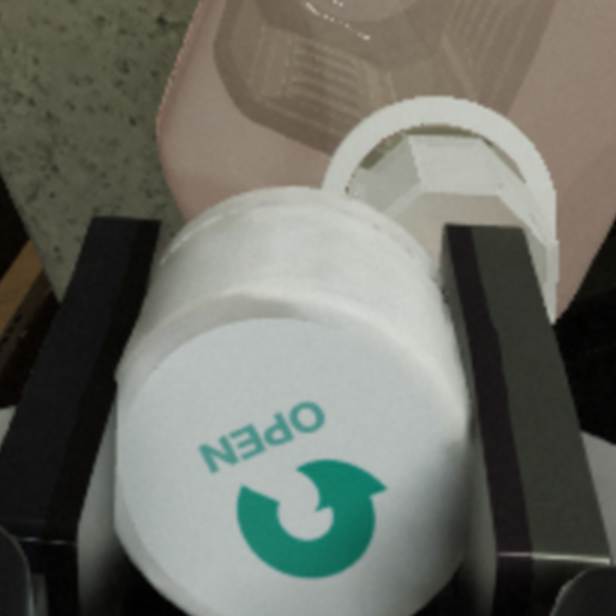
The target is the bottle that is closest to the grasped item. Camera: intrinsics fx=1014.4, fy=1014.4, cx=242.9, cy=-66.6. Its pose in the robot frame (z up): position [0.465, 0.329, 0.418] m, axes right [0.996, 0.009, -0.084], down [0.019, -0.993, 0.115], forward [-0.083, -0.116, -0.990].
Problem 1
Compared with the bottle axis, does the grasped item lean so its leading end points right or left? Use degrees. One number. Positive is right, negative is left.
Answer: -1
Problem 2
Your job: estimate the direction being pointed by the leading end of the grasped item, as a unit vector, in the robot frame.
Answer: [-0.01, -0.02, -1.00]
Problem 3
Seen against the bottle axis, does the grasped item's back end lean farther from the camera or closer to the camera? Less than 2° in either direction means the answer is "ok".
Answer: ok
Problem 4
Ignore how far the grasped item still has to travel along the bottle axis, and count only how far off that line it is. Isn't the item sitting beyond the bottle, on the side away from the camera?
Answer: No
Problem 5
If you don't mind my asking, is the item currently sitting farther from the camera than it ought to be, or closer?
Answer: closer
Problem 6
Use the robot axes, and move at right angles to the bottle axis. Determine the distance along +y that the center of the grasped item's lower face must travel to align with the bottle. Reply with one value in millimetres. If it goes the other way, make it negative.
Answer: -3.4
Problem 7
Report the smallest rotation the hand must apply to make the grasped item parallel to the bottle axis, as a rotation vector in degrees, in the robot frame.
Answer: [1, -1, 0]
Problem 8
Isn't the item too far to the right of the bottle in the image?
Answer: No
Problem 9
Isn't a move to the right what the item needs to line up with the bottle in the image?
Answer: Yes
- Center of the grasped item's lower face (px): (297, 337)
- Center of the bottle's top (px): (457, 277)
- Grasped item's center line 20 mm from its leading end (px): (292, 462)
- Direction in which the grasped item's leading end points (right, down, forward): [0.07, -0.10, 0.99]
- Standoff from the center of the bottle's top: 22.4 mm
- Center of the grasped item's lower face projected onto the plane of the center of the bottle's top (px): (303, 243)
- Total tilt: 1°
